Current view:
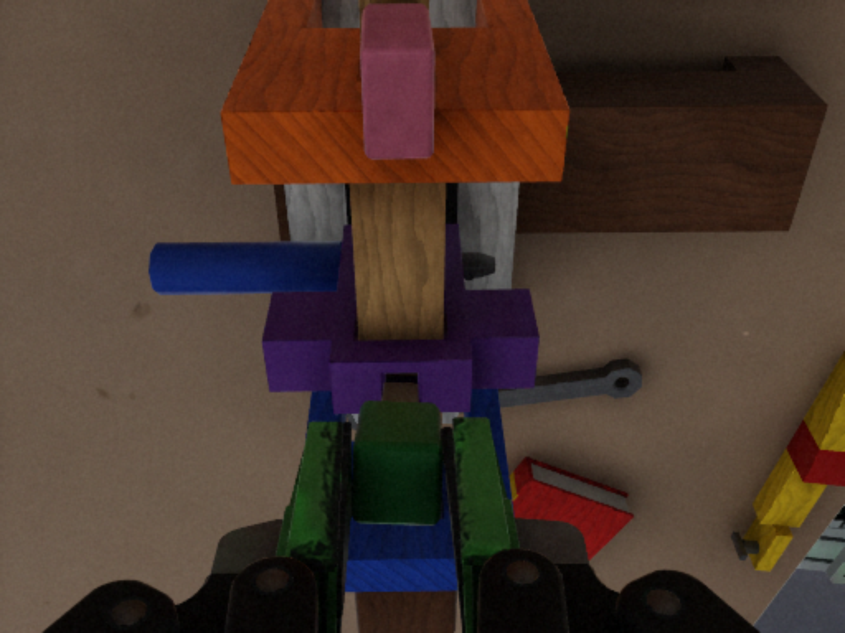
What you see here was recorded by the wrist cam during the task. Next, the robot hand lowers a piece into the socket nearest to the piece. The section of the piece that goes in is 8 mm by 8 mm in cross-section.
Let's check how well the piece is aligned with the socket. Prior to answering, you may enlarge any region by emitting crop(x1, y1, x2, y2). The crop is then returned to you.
crop(240, 330, 540, 630)
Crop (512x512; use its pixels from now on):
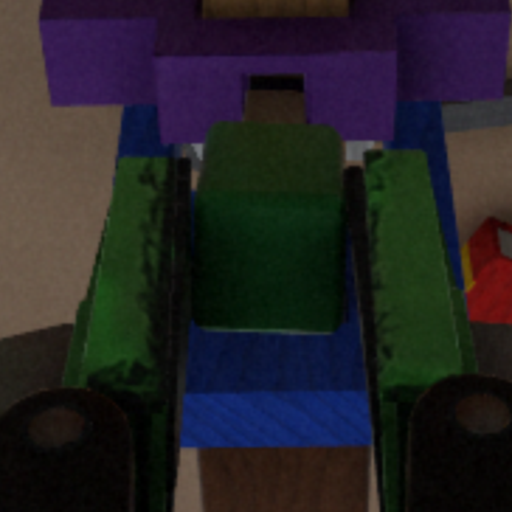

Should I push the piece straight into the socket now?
Not yet. Tilt the piece's tail end 24 degrees to the far side, pivoting on its leading end. Twist it 3 degrees counterclockwise, as seen from its tail end. Shift the piece 10.5 mm to the far side. Then guide it straight in.

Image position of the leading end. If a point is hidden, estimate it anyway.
[274, 107]

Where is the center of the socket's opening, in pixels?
[276, 99]

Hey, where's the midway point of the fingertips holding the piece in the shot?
[269, 225]

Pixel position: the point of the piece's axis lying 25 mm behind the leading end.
[272, 173]

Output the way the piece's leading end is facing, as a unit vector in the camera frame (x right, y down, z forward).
[-0.01, -0.23, 0.97]

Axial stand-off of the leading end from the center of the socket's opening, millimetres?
13.2 mm

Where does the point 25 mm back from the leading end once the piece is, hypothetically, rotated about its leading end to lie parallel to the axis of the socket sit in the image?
[273, 243]

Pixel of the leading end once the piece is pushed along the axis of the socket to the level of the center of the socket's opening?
[274, 46]

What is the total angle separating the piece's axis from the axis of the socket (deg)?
24
